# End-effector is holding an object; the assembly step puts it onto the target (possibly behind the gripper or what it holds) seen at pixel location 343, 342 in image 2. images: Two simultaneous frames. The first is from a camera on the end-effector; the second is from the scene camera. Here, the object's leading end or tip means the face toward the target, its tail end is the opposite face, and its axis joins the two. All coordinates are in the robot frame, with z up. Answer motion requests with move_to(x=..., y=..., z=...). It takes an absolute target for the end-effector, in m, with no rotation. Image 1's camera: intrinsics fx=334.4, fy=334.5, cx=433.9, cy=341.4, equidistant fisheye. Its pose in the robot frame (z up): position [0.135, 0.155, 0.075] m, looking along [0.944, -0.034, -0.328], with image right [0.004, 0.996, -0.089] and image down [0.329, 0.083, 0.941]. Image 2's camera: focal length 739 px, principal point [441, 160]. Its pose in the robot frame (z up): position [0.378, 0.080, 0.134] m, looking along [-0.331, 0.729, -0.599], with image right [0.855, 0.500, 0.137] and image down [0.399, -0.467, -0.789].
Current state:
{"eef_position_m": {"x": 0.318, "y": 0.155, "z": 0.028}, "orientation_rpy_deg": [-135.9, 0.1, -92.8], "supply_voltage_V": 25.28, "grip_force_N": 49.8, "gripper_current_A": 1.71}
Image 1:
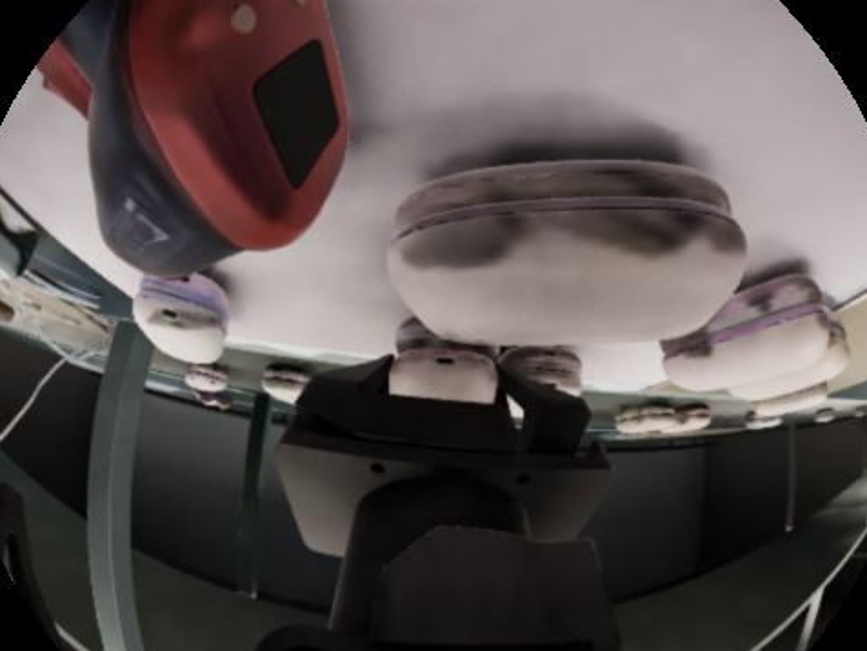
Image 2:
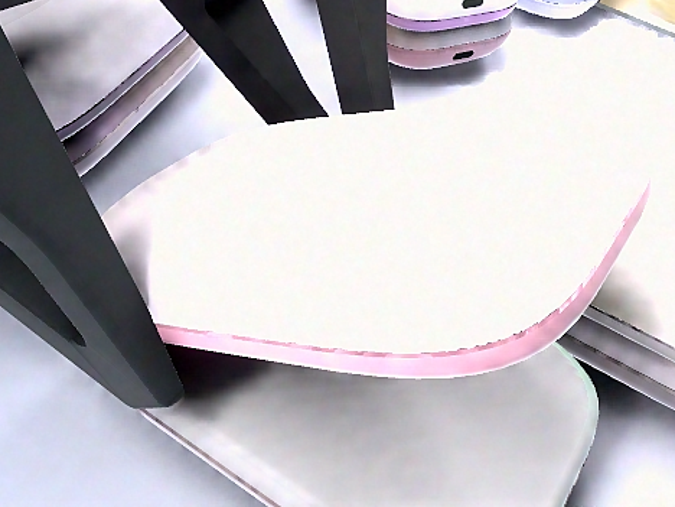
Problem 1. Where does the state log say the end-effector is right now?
{"x": 0.318, "y": 0.155, "z": 0.028}

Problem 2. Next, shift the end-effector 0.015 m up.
move_to(x=0.318, y=0.155, z=0.043)
